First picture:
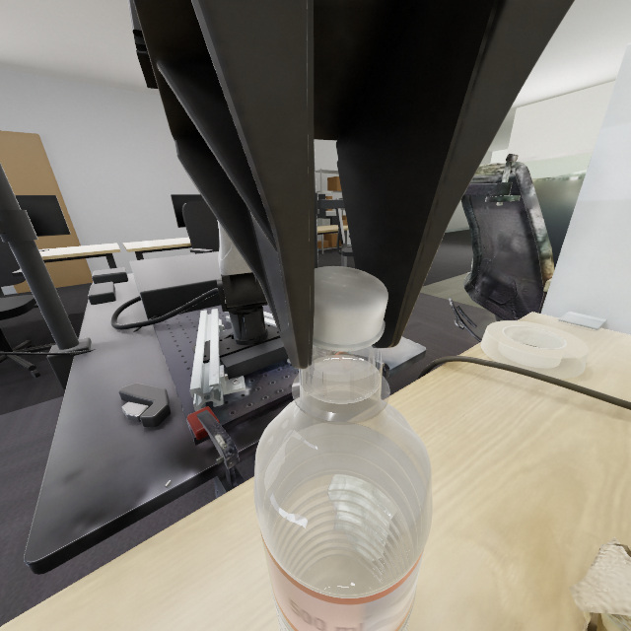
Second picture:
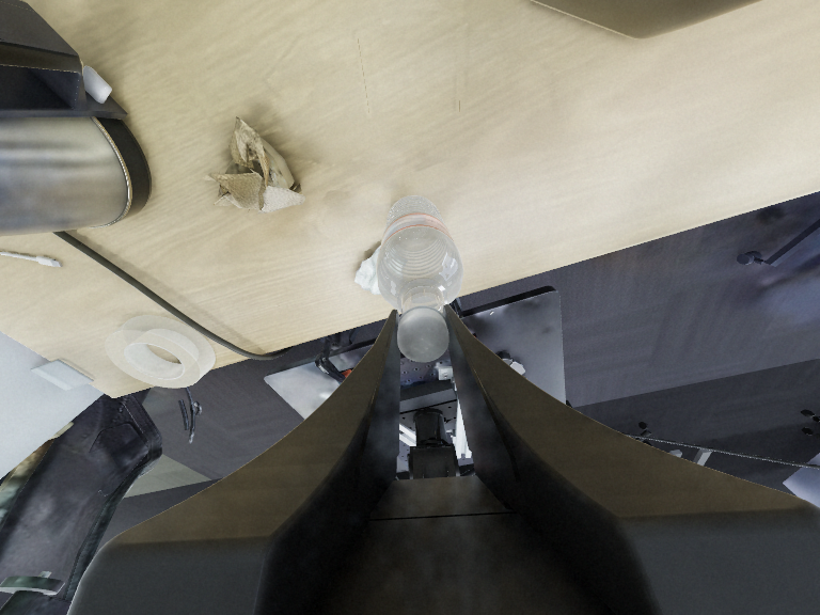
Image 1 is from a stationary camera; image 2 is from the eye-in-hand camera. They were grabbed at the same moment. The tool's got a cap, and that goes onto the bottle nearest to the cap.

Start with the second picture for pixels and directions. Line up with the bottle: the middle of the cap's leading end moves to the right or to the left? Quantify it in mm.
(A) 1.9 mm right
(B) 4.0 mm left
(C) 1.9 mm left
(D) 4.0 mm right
A
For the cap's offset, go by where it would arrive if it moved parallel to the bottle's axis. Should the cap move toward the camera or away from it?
toward
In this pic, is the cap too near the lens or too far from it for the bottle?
Too far
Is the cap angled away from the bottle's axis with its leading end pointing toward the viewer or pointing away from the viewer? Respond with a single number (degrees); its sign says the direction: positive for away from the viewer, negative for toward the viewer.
14
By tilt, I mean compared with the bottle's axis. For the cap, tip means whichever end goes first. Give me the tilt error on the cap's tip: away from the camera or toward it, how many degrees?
Away from the camera, 14°
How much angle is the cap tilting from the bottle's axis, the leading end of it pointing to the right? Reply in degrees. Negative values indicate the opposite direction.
0
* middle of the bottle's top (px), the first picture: (339, 354)
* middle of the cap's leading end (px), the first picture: (337, 319)
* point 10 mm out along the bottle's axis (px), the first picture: (339, 324)
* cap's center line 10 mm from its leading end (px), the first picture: (340, 291)
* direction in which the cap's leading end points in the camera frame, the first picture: [-0.06, 0.81, 0.58]
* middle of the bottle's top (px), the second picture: (423, 311)
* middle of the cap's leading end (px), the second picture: (422, 330)
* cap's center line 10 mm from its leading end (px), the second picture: (423, 338)
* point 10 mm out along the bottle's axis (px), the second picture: (425, 322)
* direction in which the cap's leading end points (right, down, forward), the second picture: [0.01, -0.34, 0.94]
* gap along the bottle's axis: 8.9 mm
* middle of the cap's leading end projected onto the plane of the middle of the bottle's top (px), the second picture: (421, 320)
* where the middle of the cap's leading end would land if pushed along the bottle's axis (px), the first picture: (337, 345)
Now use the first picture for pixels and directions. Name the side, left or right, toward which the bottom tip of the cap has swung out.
left
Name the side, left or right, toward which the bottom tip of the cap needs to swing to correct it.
right
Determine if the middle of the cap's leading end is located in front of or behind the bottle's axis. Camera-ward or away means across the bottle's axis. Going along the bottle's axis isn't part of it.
behind
